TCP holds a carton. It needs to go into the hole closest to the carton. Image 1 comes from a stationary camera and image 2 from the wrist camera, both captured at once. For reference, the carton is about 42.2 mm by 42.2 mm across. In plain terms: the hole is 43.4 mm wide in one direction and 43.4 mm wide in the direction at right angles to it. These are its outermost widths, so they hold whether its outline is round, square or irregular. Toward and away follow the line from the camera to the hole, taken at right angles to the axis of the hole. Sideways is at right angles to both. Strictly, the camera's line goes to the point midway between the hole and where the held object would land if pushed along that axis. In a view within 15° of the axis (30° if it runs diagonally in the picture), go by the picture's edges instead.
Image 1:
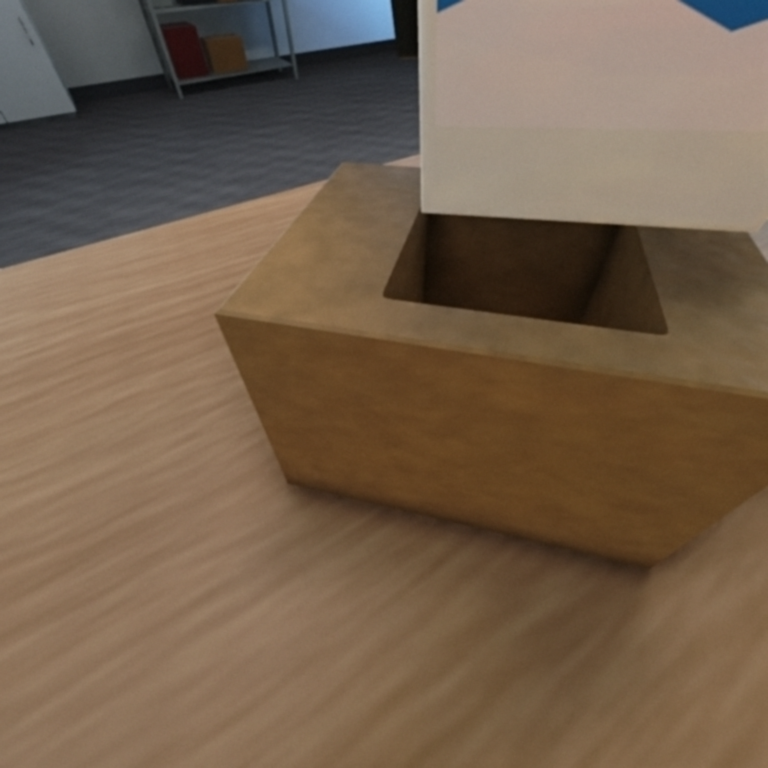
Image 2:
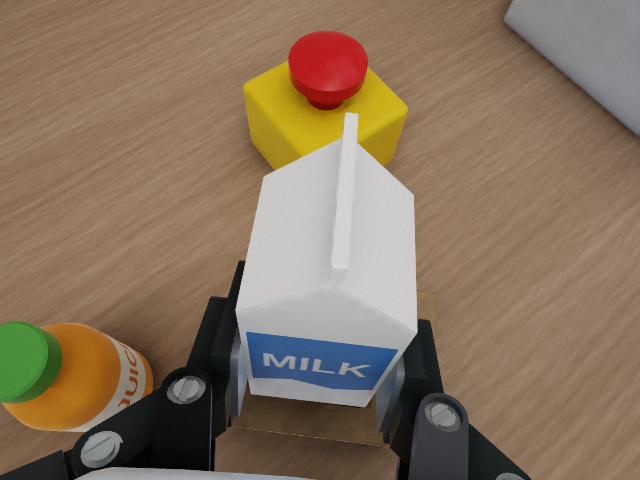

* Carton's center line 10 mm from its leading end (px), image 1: (595, 67)
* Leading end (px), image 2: (313, 345)
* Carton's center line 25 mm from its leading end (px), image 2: (318, 320)
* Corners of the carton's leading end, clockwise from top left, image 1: (459, 83), (699, 82), (758, 235), (420, 215)
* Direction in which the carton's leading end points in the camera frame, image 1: [0.09, 0.54, 0.84]
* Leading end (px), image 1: (574, 142)
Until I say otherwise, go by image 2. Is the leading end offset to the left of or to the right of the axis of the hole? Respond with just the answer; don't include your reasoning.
Left
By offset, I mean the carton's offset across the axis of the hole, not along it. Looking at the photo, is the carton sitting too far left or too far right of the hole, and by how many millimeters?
Too far left, 5 mm
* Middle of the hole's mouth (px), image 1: (520, 245)
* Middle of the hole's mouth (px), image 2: (324, 348)
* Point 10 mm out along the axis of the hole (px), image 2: (325, 343)
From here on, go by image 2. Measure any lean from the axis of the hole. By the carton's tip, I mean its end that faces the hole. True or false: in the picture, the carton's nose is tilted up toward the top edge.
False
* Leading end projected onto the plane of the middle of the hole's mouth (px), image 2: (312, 353)
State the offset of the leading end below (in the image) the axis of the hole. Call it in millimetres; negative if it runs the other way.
2
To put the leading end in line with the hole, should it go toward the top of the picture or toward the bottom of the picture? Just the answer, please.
Up
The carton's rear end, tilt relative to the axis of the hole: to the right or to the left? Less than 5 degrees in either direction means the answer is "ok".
ok
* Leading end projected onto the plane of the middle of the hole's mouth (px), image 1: (545, 240)
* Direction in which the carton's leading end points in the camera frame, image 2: [-0.08, 0.54, 0.84]
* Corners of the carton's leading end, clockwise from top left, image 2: (268, 290), (369, 302), (365, 408), (250, 394)
